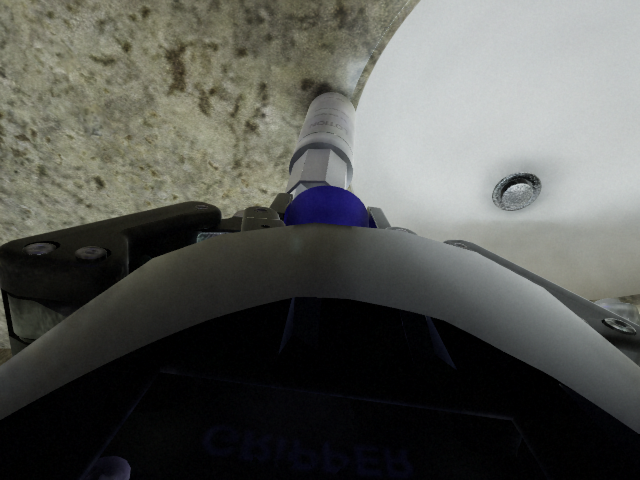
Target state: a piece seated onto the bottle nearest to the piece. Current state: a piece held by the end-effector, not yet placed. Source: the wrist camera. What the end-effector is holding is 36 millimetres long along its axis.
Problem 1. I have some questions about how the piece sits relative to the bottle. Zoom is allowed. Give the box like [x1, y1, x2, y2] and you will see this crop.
[260, 110, 410, 260]
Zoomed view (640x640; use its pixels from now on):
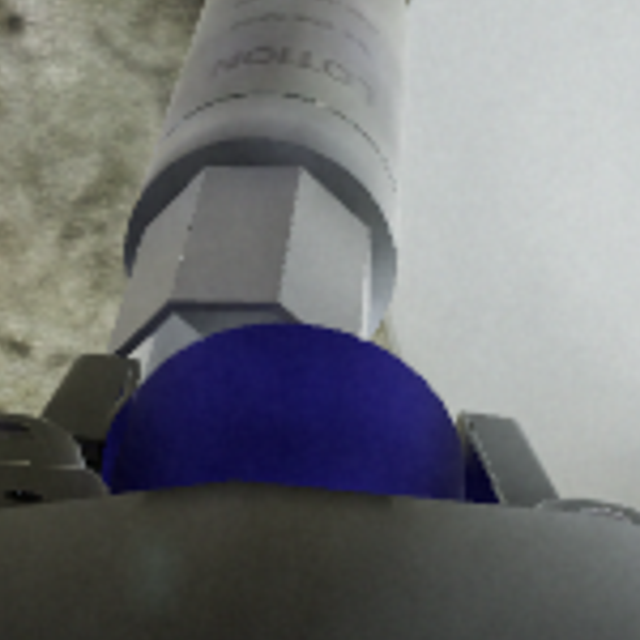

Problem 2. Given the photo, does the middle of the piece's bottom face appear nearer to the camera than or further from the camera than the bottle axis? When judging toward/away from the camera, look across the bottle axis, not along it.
nearer

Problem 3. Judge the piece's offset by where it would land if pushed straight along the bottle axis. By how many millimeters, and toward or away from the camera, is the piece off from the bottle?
3.7 mm toward the camera.

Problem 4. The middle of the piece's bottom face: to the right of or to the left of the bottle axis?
right

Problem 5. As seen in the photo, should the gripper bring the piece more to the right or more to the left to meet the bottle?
It should bring it more to the left.

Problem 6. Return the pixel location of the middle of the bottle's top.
[230, 413]

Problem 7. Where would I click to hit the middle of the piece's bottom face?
[288, 475]

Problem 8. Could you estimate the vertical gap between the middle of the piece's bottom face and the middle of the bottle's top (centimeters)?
1.48

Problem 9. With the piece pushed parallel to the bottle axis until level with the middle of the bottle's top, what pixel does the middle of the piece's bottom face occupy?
[298, 395]
